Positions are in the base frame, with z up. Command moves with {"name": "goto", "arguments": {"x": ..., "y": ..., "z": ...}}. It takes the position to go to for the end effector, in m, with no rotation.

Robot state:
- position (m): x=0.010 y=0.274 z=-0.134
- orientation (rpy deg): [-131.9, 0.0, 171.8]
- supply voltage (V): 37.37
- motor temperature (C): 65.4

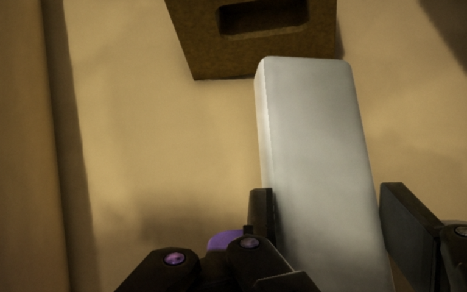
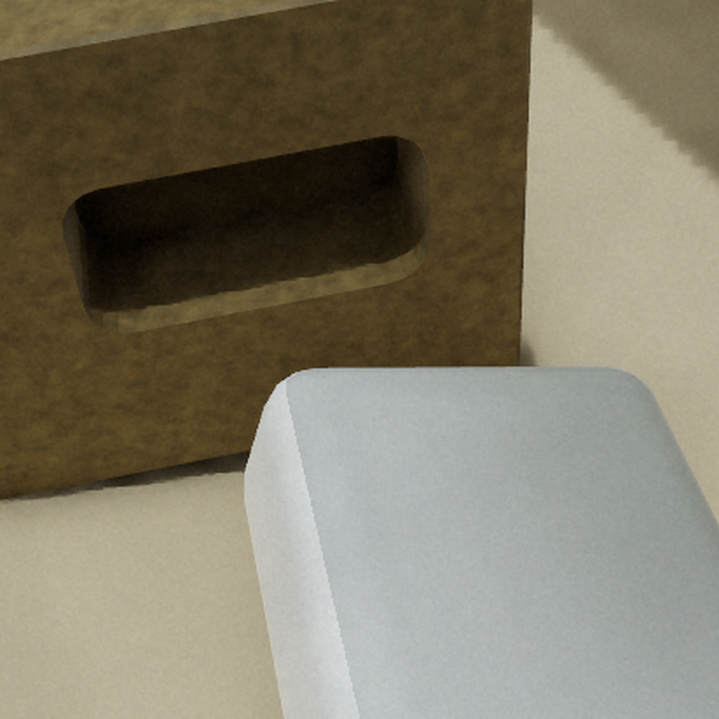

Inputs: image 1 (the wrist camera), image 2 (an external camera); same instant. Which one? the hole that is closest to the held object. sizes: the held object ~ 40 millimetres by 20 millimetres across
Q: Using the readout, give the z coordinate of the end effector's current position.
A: -0.134
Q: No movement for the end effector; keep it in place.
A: {"name": "goto", "arguments": {"x": 0.010, "y": 0.274, "z": -0.134}}
